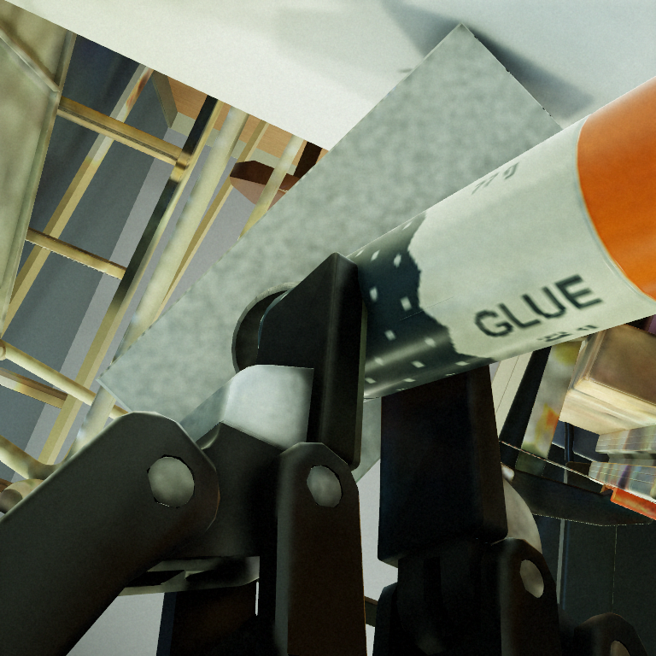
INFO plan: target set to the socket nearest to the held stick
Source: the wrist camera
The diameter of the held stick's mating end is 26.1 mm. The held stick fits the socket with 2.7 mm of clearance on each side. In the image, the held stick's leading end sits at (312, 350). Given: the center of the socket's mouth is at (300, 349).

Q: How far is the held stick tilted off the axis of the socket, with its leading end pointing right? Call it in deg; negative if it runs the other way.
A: -29

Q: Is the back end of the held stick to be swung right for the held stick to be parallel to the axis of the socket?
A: no

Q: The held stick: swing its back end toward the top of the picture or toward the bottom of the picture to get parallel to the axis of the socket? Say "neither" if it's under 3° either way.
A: down

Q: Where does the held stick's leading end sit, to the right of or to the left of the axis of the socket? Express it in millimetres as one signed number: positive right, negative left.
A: +1.3

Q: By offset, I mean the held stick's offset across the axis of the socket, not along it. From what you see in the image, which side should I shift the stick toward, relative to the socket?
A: The left

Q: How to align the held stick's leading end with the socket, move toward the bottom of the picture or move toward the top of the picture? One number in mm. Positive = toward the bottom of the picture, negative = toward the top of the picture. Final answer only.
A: -0.1
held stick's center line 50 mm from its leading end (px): (498, 264)
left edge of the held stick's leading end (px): (255, 341)
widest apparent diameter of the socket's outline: 138 px
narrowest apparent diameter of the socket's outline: 135 px
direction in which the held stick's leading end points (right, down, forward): [-0.57, 0.28, 0.78]

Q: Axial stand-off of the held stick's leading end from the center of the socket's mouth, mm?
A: Can't tell exactly from nearly end-on: roughly 12 to 29 mm. A side view would settle it.
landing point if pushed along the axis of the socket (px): (306, 350)
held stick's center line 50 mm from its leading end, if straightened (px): (341, 353)
